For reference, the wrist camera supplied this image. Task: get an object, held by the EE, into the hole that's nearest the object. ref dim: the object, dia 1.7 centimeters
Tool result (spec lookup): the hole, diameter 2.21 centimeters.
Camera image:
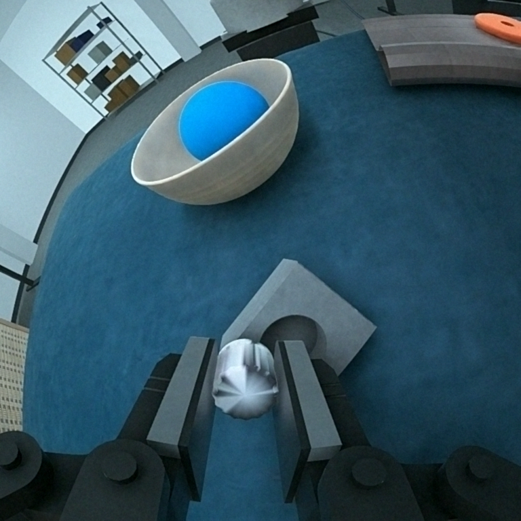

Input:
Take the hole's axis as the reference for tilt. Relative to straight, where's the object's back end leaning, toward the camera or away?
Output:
It's leaning toward the camera.

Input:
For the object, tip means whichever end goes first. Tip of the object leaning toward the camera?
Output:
No

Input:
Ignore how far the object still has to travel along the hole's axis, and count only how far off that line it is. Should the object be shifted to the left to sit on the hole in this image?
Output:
No

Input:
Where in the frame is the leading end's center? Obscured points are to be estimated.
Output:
(245, 365)

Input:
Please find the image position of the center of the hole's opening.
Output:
(293, 348)

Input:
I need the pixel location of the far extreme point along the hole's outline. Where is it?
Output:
(300, 377)

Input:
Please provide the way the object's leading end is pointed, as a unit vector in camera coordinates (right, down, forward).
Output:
[-0.06, 0.00, 1.00]

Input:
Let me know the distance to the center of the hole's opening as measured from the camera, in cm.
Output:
8.4 cm

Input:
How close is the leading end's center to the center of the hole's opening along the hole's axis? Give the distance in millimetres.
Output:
5.6 mm

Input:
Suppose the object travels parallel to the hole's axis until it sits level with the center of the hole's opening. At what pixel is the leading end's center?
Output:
(244, 358)

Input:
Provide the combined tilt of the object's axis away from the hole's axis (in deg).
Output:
2
